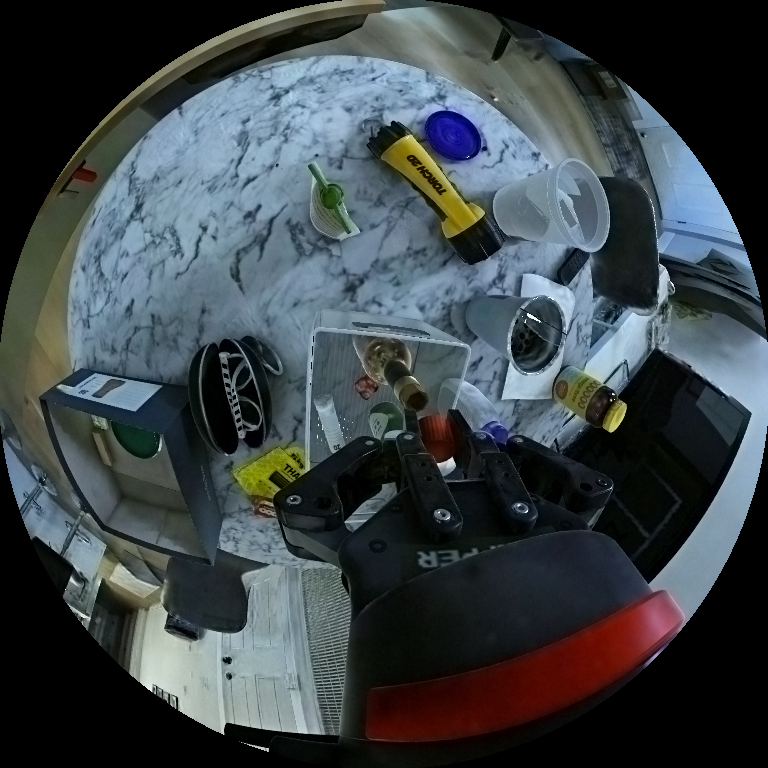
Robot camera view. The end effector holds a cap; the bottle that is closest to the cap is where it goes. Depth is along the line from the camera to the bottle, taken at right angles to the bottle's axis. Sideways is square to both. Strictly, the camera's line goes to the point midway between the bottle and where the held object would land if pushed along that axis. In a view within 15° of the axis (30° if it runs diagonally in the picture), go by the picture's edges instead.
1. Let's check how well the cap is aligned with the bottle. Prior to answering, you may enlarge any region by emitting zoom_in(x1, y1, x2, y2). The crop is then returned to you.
zoom_in(390, 370, 510, 490)
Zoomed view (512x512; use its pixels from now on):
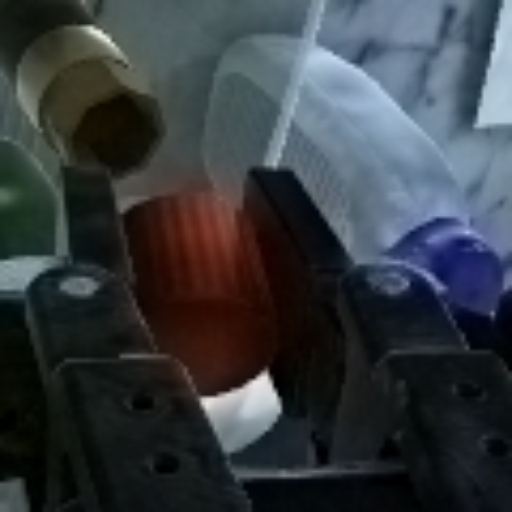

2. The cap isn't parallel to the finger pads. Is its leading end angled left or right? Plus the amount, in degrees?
1.0° left

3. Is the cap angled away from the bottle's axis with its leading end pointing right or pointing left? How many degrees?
17.4° right

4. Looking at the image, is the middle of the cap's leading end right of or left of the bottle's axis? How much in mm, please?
1.6 mm left
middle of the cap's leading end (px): (177, 247)
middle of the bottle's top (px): (114, 136)
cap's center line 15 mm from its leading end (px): (191, 326)
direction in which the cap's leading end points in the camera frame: [0.00, -0.61, 0.79]
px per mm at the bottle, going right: 5.9
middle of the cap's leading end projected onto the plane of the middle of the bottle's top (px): (106, 141)
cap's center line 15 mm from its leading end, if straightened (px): (218, 307)
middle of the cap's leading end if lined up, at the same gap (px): (187, 241)
